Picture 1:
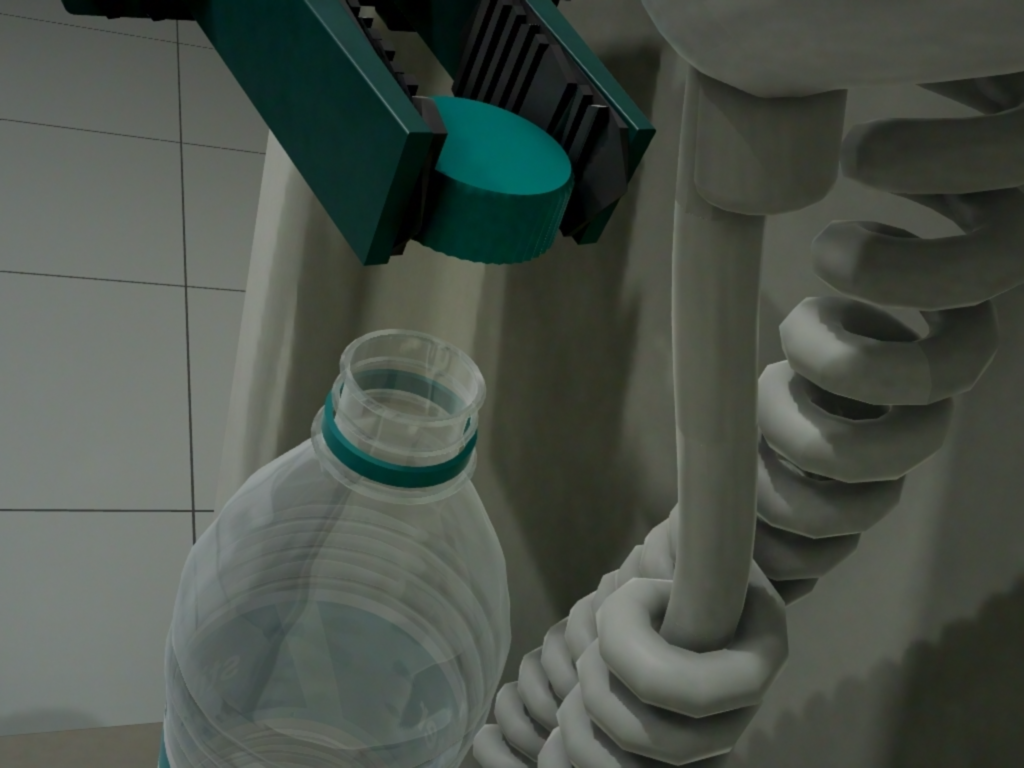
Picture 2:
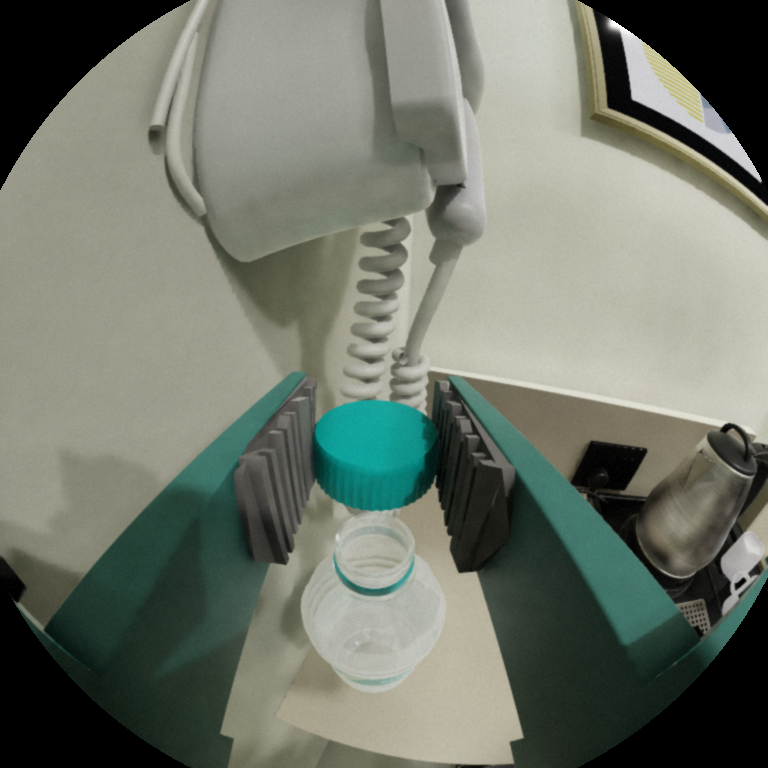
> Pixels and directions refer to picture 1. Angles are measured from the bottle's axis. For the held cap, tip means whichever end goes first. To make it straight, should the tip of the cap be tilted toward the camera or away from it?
The tip should be tilted 3° toward the camera.
